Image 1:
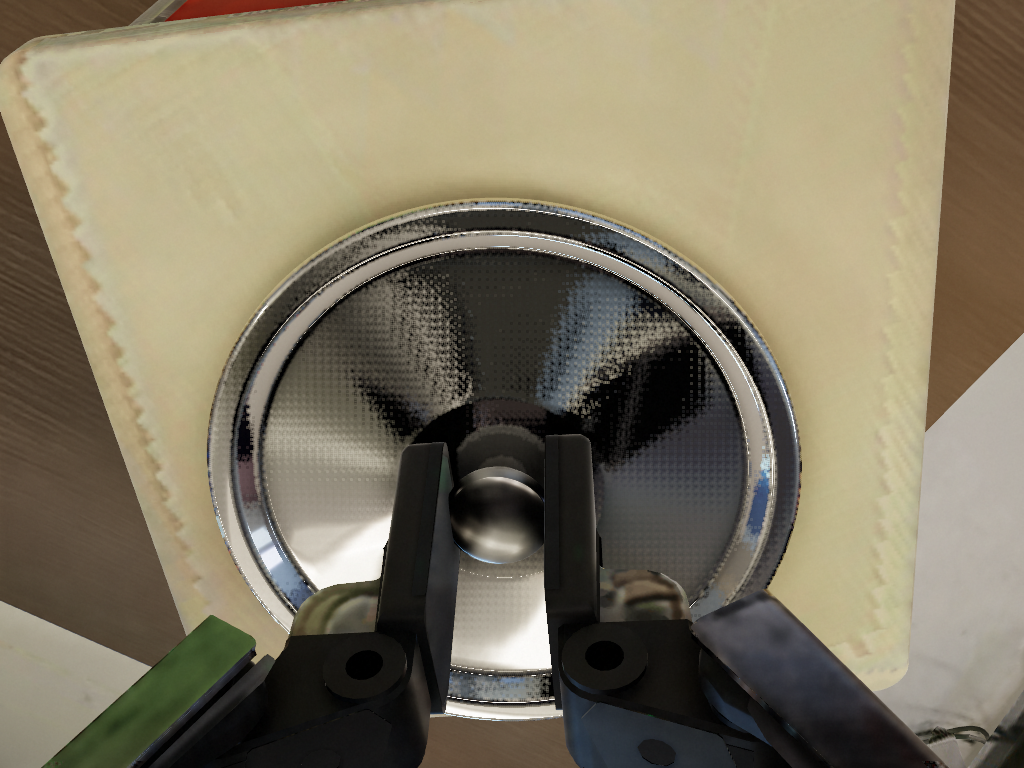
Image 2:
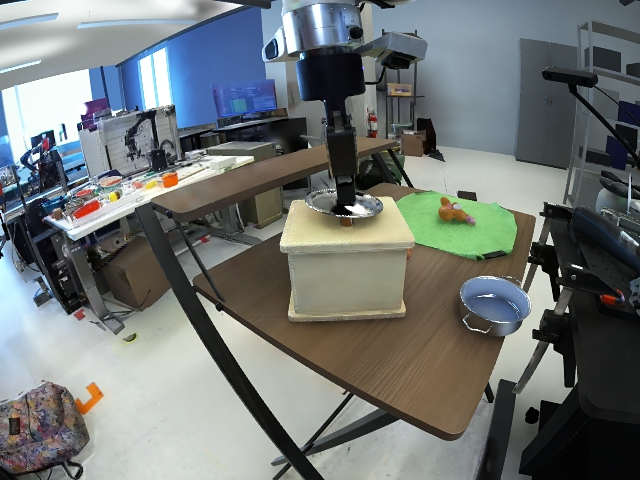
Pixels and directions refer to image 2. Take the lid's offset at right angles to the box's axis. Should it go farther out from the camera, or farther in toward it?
Farther in toward the camera, 0.9 mm.
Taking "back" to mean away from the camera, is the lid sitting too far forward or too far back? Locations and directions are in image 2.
too far back
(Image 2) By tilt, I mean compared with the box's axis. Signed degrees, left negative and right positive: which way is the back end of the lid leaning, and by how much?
+6°
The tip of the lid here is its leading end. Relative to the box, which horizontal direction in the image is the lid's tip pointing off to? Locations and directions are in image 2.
Left
